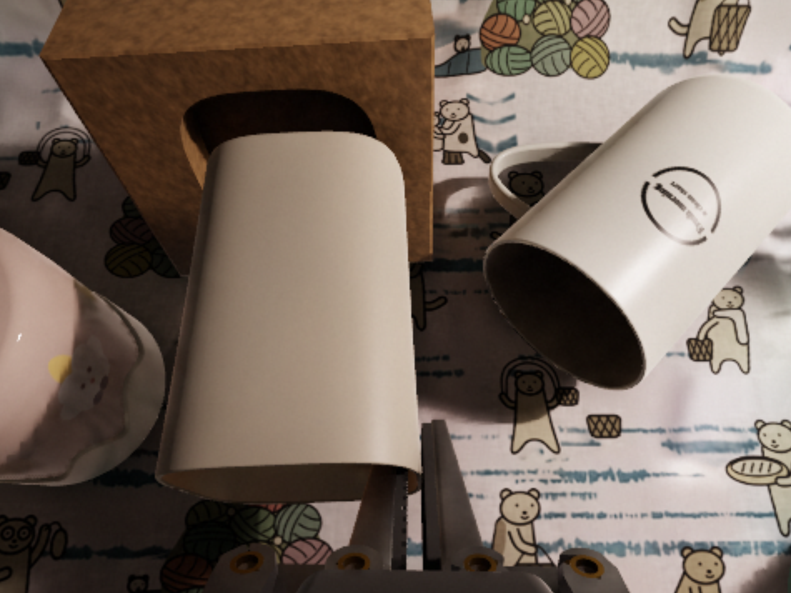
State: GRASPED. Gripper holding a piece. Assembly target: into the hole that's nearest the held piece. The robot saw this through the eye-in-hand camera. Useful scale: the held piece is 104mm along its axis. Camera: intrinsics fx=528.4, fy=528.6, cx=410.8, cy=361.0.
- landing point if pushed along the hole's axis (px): (315, 177)
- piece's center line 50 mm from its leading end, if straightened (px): (308, 310)

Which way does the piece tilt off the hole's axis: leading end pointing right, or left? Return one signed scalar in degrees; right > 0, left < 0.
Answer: -0.9
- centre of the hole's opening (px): (289, 176)
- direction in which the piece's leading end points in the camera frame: [-0.04, -0.93, 0.37]
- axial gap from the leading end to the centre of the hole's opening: 10.9 mm

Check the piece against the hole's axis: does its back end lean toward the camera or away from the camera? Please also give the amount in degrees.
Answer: away, 7.7°
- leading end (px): (314, 198)

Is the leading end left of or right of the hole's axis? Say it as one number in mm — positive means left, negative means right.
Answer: -9.2
